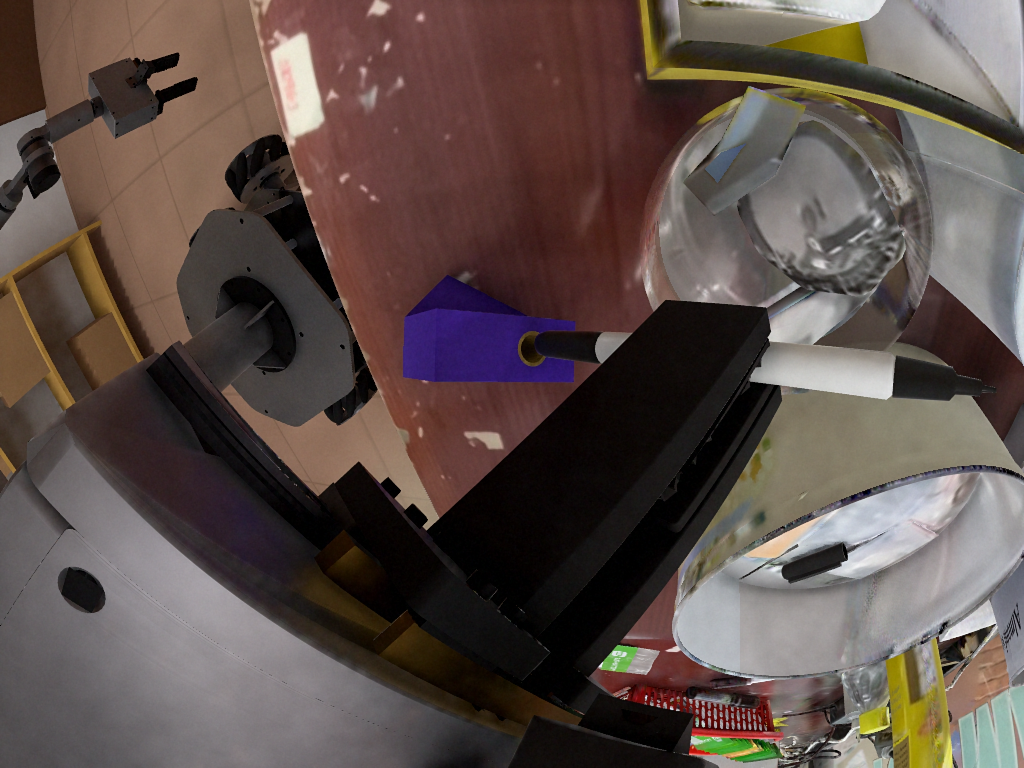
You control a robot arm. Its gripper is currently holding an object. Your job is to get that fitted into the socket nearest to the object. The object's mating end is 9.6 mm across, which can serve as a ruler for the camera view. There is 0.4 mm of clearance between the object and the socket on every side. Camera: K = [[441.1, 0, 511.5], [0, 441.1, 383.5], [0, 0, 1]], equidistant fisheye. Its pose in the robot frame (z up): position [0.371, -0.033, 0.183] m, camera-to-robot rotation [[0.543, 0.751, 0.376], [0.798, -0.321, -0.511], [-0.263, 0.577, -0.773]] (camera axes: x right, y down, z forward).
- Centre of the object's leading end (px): [540, 343]
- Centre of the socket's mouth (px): [533, 348]
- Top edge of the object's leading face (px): [541, 331]
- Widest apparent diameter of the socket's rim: 29 px
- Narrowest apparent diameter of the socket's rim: 24 px
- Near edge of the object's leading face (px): [532, 343]
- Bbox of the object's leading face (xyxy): [532, 331, 549, 354]
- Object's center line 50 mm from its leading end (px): [664, 352]
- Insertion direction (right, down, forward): [-0.51, -0.06, 0.86]
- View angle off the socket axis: 34°
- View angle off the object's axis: 42°
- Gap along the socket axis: 9 mm
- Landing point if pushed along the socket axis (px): [526, 343]
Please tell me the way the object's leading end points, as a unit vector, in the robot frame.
[-0.13, -0.85, -0.51]
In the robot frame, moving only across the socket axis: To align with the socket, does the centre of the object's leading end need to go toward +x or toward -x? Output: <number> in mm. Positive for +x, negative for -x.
3
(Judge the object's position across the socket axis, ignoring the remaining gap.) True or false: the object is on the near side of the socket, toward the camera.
True
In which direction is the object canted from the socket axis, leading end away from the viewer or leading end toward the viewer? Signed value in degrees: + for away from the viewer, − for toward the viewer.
-7
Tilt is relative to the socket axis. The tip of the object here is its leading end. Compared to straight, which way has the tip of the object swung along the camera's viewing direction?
Toward the camera
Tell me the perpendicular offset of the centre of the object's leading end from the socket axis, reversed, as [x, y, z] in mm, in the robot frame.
[3.1, 0.6, -0.9]
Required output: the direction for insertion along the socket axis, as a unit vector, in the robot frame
[0.00, -0.83, -0.56]
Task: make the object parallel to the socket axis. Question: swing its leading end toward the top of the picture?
No
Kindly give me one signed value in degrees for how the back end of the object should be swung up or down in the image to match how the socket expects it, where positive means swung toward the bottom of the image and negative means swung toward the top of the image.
-4°
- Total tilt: 8°
